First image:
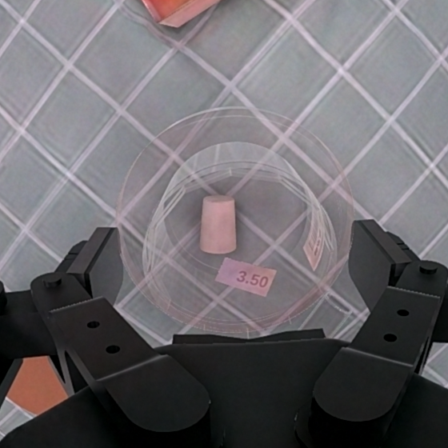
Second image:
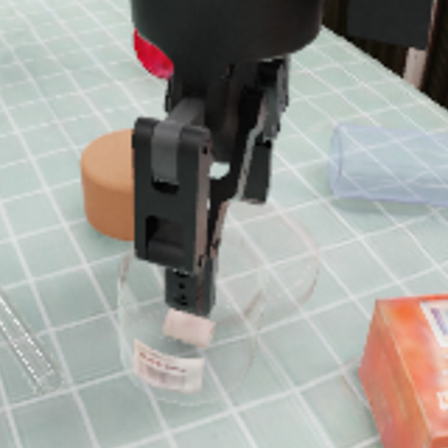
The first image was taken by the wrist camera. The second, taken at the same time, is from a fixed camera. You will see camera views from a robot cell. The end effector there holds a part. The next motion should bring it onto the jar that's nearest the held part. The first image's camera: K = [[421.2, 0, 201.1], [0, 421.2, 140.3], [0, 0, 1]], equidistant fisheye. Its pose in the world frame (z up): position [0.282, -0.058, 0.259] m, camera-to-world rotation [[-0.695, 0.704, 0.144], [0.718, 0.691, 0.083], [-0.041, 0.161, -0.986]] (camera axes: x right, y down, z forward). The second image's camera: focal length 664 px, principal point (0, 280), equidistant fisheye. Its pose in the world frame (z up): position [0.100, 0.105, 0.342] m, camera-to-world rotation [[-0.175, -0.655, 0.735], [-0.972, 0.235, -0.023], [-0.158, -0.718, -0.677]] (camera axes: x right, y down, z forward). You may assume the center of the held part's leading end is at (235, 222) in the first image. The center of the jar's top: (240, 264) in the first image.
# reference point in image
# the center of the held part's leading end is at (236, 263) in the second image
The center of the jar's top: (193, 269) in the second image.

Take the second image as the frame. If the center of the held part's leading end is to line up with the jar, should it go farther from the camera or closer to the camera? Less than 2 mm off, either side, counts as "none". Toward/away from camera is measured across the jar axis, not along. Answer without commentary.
Farther
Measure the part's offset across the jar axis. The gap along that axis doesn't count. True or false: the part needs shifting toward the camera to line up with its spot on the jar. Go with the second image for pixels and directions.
False
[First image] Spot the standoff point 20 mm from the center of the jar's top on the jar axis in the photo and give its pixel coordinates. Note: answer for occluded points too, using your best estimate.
(243, 288)
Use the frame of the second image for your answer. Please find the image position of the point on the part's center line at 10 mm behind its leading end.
(237, 248)
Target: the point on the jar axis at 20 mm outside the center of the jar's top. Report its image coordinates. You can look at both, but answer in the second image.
(194, 240)
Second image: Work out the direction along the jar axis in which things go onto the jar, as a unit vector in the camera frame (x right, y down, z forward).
[0.16, 0.72, 0.68]
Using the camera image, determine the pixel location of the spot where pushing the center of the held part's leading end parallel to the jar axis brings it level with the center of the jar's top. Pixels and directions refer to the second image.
(234, 279)
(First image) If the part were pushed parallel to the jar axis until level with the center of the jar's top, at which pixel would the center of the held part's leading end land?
(234, 212)
